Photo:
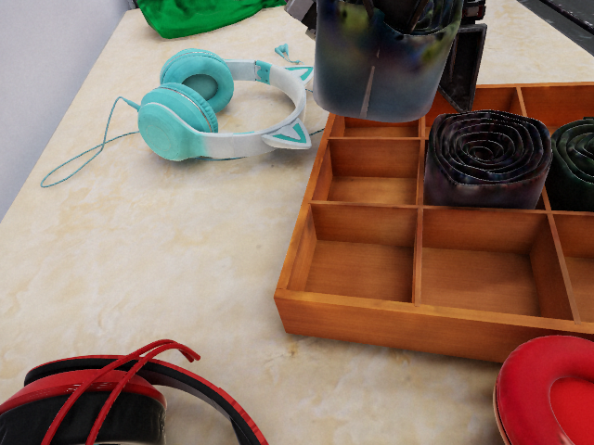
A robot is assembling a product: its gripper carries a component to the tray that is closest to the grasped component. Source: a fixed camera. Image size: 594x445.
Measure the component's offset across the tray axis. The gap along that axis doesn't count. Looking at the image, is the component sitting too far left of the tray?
No

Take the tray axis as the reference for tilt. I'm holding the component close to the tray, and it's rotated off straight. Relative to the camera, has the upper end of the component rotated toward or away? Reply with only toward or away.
toward

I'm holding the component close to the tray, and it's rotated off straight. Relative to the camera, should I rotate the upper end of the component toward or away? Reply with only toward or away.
away

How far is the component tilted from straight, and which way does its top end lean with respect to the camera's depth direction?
4 degrees, top end toward the camera

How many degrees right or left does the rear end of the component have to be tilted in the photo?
11° left.

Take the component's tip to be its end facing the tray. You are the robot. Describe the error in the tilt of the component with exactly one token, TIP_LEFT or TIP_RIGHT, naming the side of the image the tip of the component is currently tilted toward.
TIP_LEFT

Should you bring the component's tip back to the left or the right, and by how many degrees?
The right, 11°
